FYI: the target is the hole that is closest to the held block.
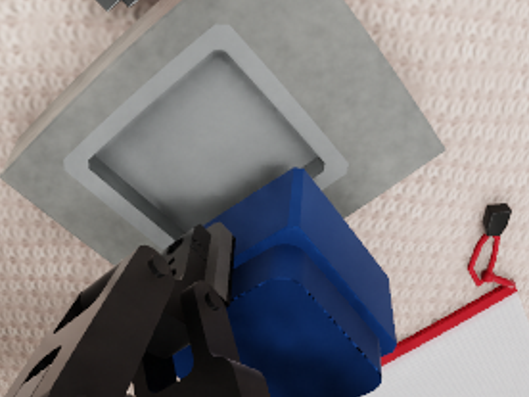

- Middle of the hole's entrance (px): (207, 164)
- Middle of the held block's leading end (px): (279, 263)
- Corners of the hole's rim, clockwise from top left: (83, 164), (219, 45), (328, 167), (199, 260)
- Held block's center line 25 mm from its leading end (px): (274, 308)
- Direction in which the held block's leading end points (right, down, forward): [0.08, -0.62, 0.78]
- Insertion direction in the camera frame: [-0.14, -0.66, 0.73]
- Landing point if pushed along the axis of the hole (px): (273, 236)
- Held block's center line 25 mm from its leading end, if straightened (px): (290, 311)
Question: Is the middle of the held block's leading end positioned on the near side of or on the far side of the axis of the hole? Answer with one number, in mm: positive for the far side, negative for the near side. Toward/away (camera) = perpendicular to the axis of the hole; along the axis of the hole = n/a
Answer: 37.0
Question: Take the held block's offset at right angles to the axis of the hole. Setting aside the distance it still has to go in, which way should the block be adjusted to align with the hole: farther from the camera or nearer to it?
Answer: Nearer
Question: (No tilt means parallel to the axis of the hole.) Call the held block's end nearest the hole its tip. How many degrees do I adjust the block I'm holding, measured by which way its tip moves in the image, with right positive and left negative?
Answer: -12°
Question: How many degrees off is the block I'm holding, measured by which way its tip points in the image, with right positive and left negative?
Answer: 12°
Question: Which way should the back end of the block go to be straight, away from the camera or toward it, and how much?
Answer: Away from the camera, 5 degrees.
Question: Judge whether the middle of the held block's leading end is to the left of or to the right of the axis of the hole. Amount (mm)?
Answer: 19.8 mm right
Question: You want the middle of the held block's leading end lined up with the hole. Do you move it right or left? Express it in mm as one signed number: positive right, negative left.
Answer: -19.8
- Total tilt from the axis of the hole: 13°
